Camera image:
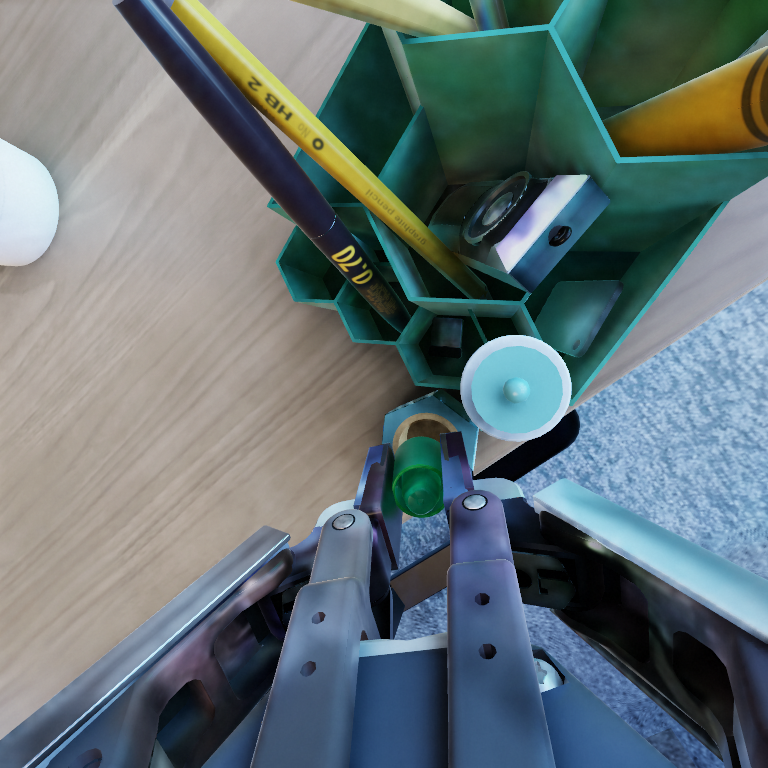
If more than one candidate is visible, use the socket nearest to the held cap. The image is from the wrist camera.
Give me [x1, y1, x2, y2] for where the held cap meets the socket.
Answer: [360, 410, 510, 560]
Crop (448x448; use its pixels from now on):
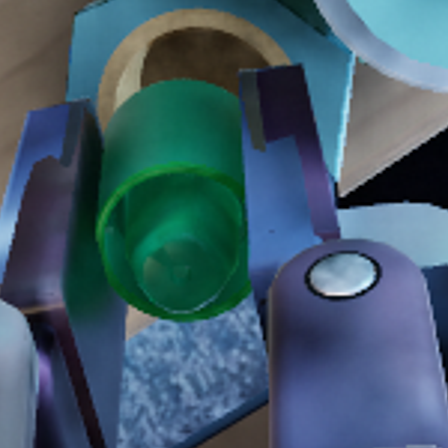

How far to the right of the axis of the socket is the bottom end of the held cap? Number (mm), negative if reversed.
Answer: 0.0

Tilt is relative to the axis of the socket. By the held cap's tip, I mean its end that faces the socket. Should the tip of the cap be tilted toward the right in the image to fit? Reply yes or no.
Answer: yes

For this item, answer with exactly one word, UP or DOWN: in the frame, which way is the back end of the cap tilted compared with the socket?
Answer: DOWN

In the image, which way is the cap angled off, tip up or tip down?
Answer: Tip up

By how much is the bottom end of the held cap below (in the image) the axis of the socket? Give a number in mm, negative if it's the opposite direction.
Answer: 2.6

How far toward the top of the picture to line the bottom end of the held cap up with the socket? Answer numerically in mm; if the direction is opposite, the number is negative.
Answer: 2.6
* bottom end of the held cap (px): [184, 156]
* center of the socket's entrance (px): [199, 113]
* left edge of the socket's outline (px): [114, 108]
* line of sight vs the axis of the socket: 15.2°
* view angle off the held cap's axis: 24.4°
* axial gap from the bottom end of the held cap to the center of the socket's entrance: 11.4 mm
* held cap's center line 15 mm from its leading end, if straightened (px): [160, 192]
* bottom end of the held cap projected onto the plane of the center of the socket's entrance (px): [199, 133]
